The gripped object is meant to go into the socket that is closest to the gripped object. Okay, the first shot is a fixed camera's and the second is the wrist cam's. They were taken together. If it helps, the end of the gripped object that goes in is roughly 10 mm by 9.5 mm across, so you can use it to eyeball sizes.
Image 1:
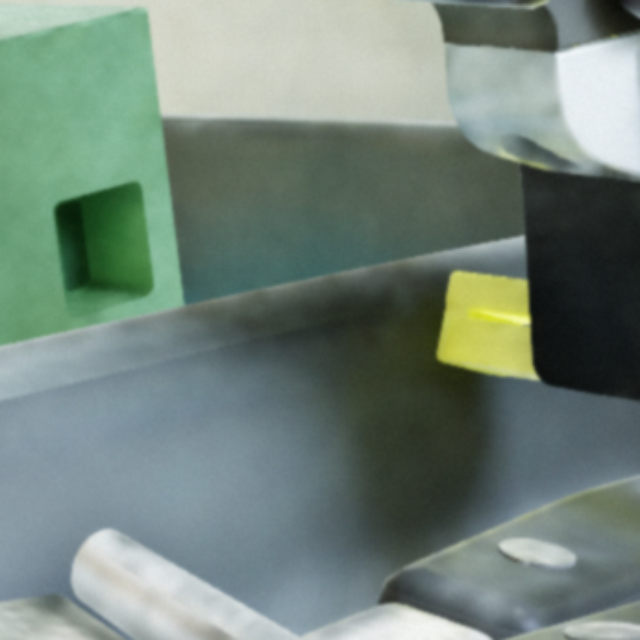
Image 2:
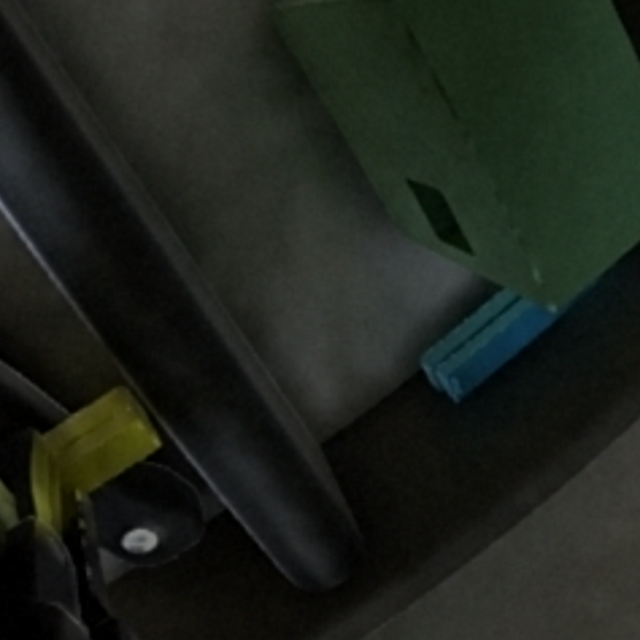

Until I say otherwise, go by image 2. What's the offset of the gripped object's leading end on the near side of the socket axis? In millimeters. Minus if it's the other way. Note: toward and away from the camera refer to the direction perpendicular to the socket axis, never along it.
-2.6
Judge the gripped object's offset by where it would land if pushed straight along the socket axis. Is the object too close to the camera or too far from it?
Too far
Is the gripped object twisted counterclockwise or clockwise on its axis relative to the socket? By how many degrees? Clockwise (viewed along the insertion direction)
clockwise, 24°
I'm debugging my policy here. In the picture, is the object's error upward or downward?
Upward
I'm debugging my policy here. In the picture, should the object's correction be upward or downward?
Downward
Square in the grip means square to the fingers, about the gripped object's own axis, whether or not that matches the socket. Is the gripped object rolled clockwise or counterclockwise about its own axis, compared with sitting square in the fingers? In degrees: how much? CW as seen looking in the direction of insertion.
clockwise, 23°
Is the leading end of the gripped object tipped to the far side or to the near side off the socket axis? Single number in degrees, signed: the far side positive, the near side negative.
0
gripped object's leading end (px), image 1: (468, 322)
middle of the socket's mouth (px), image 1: (104, 249)
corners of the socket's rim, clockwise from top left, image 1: (52, 203), (140, 179), (155, 293), (68, 320)
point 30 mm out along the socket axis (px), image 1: (266, 268)
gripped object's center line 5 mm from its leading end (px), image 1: (502, 327)
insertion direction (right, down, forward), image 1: [-0.68, -0.06, 0.73]
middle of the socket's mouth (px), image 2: (439, 216)
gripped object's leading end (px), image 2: (142, 414)
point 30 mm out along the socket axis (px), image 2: (304, 315)
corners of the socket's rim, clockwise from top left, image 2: (403, 177), (440, 189), (476, 258), (438, 240)
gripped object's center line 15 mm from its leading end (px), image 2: (72, 459)
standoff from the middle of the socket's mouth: 62.9 mm
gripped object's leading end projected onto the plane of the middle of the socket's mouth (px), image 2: (430, 210)
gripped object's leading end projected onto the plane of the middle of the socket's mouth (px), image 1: (104, 274)
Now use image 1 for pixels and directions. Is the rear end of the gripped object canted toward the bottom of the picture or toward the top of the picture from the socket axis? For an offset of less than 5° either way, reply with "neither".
neither
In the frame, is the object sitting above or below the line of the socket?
Below
